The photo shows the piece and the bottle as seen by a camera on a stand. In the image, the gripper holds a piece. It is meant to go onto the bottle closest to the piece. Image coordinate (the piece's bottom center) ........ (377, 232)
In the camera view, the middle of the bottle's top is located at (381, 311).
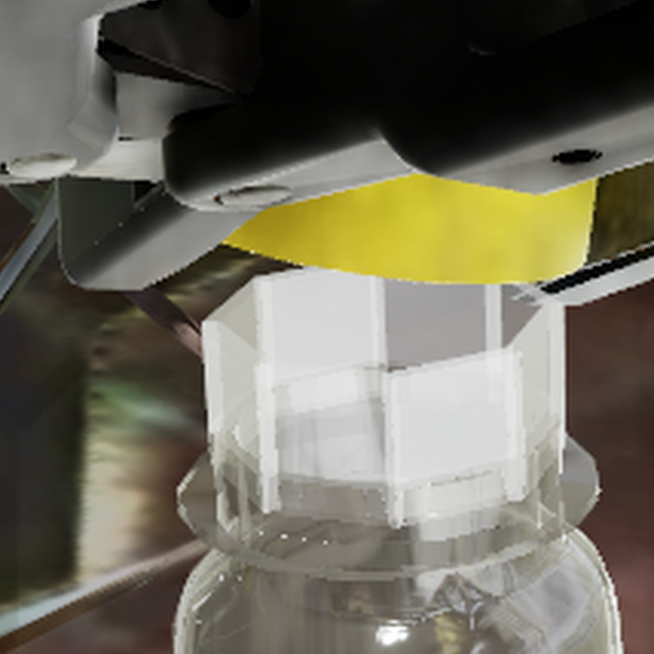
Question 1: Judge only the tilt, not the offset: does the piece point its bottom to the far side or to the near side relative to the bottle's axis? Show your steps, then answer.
If it were straight, the piece would be seen about 72° from end-on
It's seen about 78° from end-on
Its top leans 78 - 72 = 6° to the far side, so its bottom points to the near side
=> Near side
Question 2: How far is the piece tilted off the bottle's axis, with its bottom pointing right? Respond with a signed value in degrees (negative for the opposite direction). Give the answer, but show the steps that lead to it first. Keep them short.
Bottom at (377, 232)
10 mm back along its center line: (393, 113)
If it were straight, that would be at (373, 115)
The difference has a component of 19.9 px right
At about 12.32 px/mm, that's 19.9 / 12.32 = 1.6 mm
Its top leans asin(1.6 / 10) = 9° that way, so its bottom points left
=> -9
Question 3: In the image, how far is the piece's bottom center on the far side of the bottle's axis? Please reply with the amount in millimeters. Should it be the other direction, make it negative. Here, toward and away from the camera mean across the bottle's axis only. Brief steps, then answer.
Bottom at (377, 232), bottle at (381, 311)
Gap along the axis ≈ 4.8 mm
Pushed straight on, it lands at (378, 287)
Its miss has a component of 24.1 px to the far side
Scale that way ≈ 4.07 px/mm
Offset = 24.1 / 4.07 = 5.9 mm
=> +5.9
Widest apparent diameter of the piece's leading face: 419 px
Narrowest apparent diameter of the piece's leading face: 85 px
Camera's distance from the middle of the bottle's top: 22.6 cm
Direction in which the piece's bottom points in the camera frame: [-0.12, 0.96, 0.25]
